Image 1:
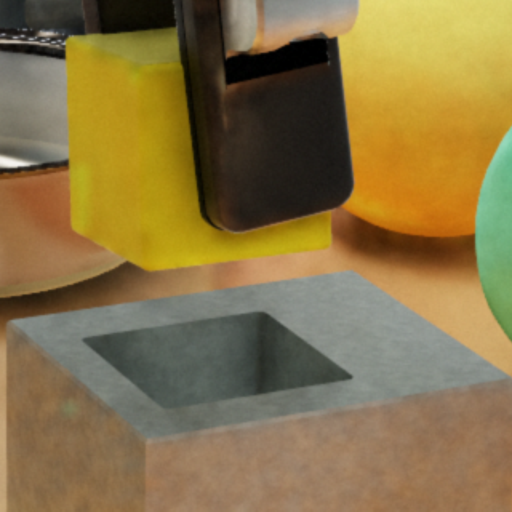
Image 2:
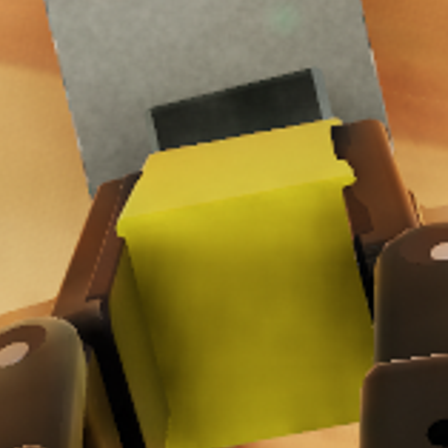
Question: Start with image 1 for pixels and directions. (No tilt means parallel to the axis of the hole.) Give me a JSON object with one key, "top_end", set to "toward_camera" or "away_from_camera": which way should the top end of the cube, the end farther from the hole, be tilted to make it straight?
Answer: {"top_end": "toward_camera"}
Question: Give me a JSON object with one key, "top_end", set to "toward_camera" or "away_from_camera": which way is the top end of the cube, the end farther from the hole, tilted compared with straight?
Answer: {"top_end": "away_from_camera"}
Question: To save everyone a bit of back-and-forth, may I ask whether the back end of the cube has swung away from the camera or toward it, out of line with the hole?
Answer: Away
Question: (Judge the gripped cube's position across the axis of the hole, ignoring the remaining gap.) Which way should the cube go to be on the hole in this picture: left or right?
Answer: right
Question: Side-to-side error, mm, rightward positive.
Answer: -3 mm
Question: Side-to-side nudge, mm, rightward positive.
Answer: 3 mm
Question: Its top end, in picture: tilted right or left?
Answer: left
